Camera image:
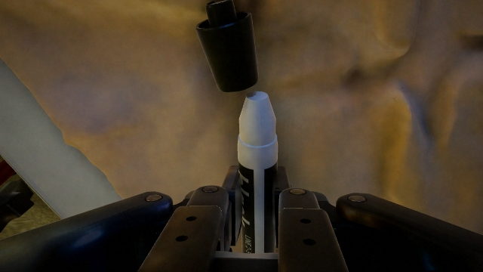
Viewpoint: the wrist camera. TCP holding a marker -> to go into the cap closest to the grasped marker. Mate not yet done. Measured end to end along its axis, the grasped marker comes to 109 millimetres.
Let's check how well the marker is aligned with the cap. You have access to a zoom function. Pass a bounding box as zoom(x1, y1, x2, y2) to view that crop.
zoom(190, 50, 330, 190)
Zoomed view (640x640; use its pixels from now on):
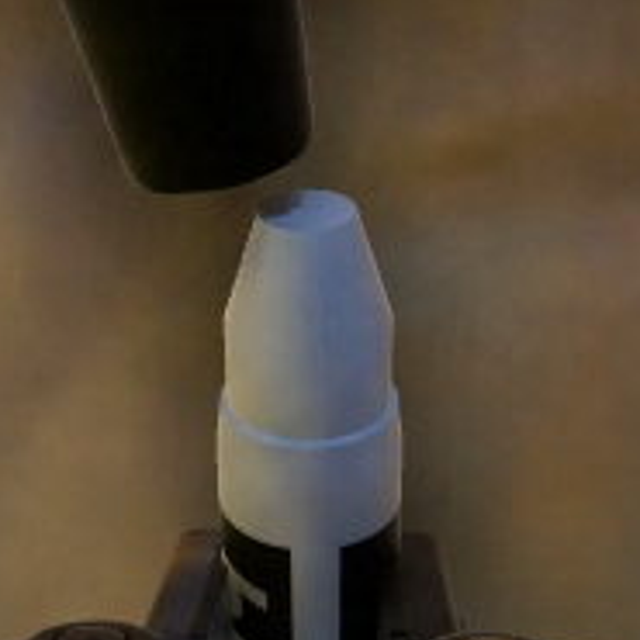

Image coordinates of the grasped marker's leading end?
(307, 209)

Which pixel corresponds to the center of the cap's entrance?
(220, 150)

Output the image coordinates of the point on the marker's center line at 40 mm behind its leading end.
(310, 587)

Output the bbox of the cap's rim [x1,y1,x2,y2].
[134, 113, 308, 192]

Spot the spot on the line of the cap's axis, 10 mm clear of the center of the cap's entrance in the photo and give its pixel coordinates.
(246, 257)

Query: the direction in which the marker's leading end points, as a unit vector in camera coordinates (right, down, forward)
[-0.04, -0.84, -0.54]

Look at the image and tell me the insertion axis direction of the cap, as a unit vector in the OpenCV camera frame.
[-0.22, -0.82, -0.53]

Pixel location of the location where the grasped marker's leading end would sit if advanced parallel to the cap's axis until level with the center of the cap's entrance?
(294, 151)

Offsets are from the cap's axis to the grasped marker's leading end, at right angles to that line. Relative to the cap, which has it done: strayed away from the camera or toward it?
toward

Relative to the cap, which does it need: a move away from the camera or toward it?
away

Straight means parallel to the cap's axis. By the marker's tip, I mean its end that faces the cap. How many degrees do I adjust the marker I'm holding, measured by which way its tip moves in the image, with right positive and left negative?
-11°
